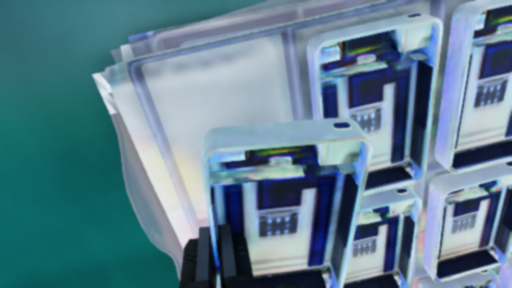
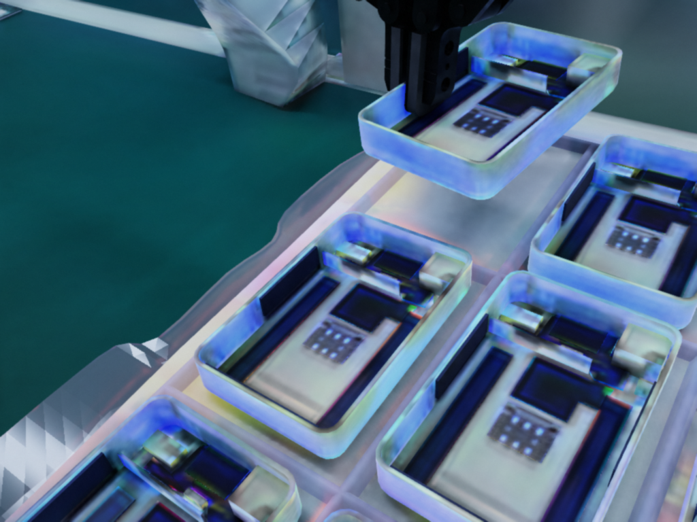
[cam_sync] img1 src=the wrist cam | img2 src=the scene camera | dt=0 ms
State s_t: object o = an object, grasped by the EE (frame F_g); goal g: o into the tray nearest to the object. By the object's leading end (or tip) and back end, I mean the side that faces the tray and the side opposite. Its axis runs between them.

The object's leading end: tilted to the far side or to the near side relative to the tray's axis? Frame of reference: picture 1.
near side
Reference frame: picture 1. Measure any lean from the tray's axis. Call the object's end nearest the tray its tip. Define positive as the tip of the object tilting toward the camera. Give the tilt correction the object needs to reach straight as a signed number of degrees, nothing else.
-2
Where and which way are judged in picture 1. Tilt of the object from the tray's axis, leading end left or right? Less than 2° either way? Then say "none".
none
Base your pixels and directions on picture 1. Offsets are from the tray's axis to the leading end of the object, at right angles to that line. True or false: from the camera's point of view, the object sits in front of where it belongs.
False
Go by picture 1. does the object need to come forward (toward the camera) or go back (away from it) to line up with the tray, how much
forward, 17.1 mm
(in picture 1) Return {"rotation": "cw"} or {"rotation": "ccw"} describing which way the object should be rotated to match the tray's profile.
{"rotation": "ccw"}
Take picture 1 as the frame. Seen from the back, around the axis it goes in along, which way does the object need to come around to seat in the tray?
Counterclockwise
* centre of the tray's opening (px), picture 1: [235, 143]
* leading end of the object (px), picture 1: [278, 210]
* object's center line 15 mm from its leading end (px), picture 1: [283, 233]
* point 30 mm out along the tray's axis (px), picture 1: [240, 171]
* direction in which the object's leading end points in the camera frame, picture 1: [-0.13, -0.54, 0.83]
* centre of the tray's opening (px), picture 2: [474, 179]
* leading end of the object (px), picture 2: [491, 119]
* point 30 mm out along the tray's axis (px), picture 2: [477, 128]
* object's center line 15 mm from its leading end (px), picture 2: [492, 89]
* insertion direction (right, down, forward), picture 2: [0.08, 0.75, 0.66]
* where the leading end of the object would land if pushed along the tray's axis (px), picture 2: [485, 204]
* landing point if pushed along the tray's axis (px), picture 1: [262, 160]
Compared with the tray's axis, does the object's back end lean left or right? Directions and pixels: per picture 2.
left
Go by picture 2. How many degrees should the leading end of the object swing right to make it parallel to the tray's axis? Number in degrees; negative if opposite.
-2
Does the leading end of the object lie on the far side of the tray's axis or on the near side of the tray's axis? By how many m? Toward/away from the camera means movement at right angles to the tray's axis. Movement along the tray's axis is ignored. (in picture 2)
near side, 0.0213 m
